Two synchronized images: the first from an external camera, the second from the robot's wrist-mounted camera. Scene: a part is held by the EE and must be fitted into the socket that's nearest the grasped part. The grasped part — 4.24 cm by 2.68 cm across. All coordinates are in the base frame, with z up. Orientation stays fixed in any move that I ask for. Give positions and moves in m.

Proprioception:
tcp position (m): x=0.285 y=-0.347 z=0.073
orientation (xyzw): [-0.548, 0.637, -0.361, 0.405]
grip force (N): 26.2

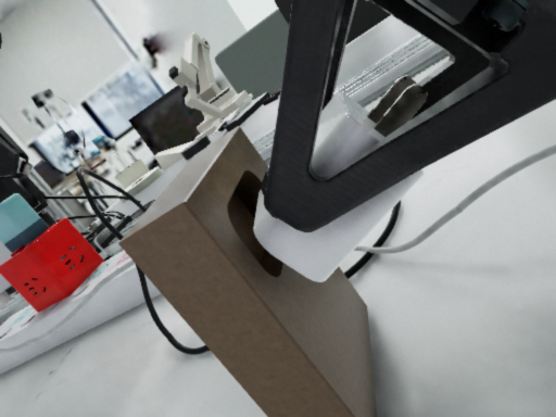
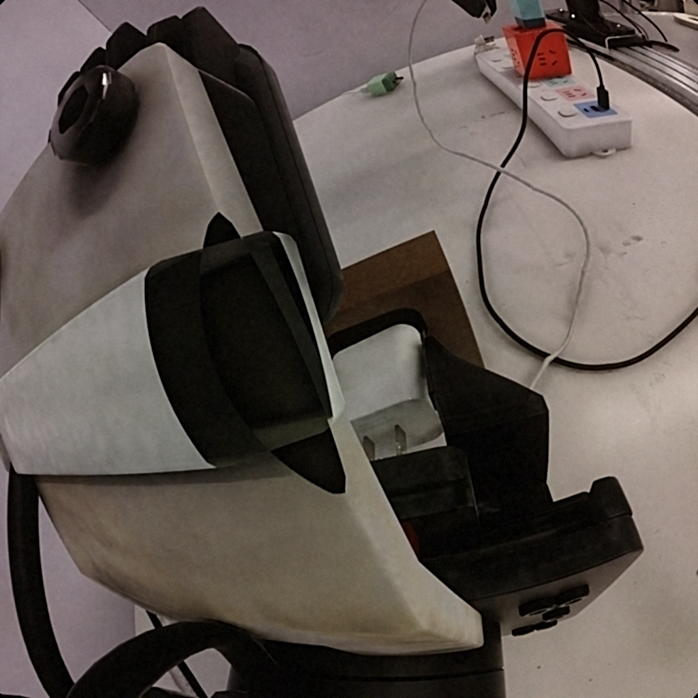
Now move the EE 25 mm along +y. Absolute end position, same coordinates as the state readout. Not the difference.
x=0.285 y=-0.322 z=0.073
